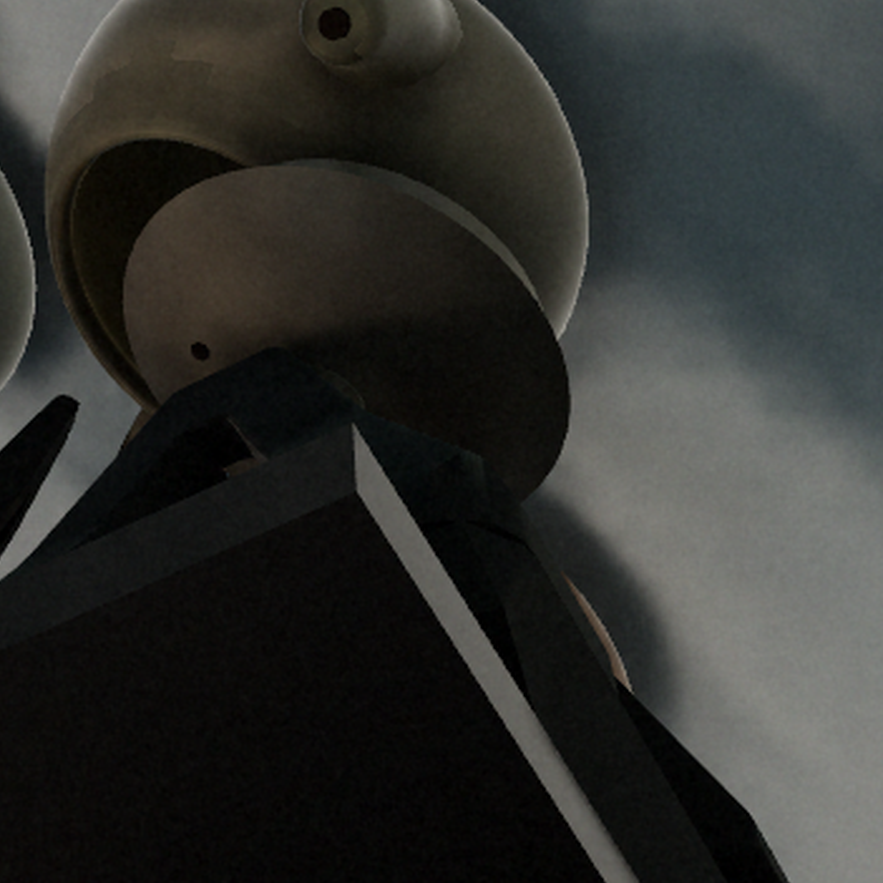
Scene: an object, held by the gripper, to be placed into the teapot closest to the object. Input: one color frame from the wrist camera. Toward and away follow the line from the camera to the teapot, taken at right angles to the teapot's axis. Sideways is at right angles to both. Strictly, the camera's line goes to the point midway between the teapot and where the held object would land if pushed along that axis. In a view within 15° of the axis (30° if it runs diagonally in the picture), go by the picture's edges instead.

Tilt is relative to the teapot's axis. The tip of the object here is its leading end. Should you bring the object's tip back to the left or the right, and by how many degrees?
The right, 10°

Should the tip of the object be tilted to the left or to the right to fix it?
The tip should be tilted to the right.

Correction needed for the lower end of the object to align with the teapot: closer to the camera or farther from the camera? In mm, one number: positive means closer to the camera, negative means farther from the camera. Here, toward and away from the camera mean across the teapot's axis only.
-24.0

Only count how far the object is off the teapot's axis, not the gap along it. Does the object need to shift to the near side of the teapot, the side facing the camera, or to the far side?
far
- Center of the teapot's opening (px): [209, 304]
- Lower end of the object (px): [362, 318]
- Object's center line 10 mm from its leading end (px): [334, 373]
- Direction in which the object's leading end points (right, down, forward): [0.34, -0.60, 0.72]
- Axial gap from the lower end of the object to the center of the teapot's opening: 5.9 mm
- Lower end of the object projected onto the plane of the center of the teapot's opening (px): [387, 291]
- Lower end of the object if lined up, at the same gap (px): [183, 328]
